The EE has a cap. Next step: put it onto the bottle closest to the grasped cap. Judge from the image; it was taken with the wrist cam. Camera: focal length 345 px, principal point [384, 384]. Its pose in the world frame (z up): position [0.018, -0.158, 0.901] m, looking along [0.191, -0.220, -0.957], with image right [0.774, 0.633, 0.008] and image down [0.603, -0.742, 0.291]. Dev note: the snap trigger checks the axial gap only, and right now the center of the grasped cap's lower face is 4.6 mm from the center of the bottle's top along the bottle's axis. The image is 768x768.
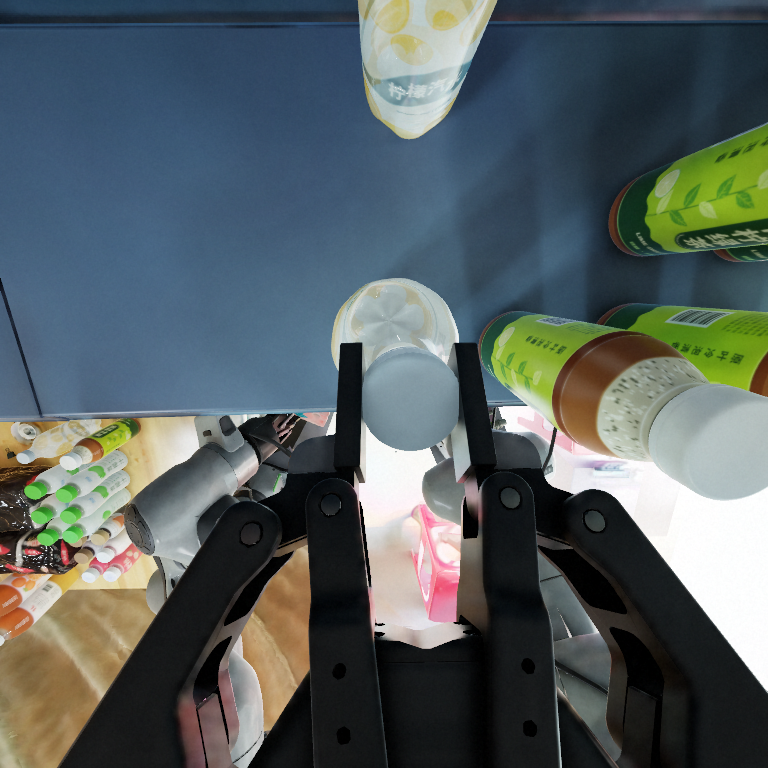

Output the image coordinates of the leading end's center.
[407, 392]
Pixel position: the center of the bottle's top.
[404, 380]
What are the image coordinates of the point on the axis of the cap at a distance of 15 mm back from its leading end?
[412, 404]
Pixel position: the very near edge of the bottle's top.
[395, 344]
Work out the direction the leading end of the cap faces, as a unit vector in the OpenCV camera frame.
[-0.02, -0.21, 0.98]
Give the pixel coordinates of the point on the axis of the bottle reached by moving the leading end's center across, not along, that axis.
[404, 384]
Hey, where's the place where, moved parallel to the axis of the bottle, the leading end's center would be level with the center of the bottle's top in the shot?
[406, 388]
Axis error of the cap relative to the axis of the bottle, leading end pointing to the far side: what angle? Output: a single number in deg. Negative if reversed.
5
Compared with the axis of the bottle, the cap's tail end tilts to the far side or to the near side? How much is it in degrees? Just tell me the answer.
near side, 5°
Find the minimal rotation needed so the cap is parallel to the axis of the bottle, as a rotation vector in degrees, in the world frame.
[4, 2, 0]
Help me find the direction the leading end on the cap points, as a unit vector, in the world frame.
[0.04, -0.07, -1.00]
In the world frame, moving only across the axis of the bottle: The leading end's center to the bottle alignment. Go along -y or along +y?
+y
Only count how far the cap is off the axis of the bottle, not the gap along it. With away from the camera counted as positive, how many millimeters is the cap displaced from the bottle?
2.9 mm
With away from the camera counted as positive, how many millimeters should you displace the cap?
-2.9 mm
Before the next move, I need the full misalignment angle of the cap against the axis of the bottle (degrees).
5°
